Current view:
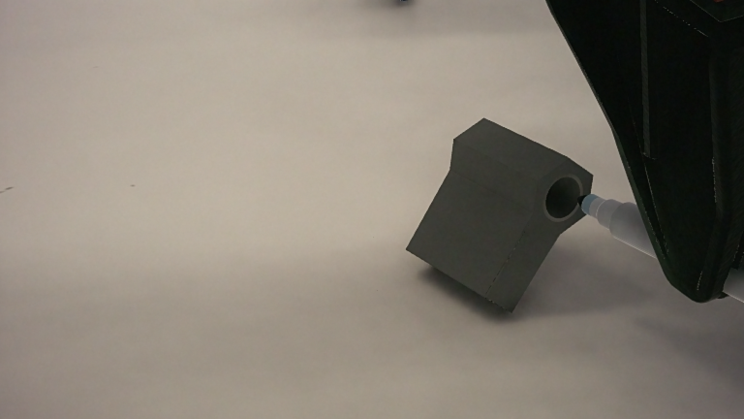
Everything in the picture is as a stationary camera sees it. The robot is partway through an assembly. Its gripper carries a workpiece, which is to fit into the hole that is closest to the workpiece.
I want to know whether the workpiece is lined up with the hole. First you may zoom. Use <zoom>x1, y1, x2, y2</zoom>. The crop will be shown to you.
<zoom>490, 100, 640, 250</zoom>
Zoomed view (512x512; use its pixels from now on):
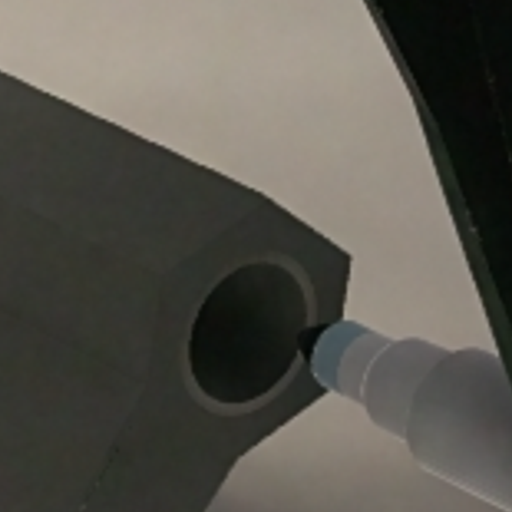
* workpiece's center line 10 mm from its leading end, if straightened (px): (396, 382)
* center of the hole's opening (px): (248, 333)
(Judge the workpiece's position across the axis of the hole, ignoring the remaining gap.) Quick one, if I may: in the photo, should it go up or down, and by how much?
Down, 1.5 mm
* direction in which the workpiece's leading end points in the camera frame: [-0.55, -0.32, 0.78]
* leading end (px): (303, 336)
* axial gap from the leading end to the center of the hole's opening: 7.2 mm
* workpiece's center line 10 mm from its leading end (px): (396, 381)
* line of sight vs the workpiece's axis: 45 degrees
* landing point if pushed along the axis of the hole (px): (239, 305)
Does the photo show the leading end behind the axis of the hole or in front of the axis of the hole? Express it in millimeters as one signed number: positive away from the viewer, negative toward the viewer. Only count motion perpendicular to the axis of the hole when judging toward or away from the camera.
-2.0
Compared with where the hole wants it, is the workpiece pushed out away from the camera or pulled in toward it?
Pulled in
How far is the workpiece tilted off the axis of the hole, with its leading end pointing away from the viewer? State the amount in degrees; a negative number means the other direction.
0
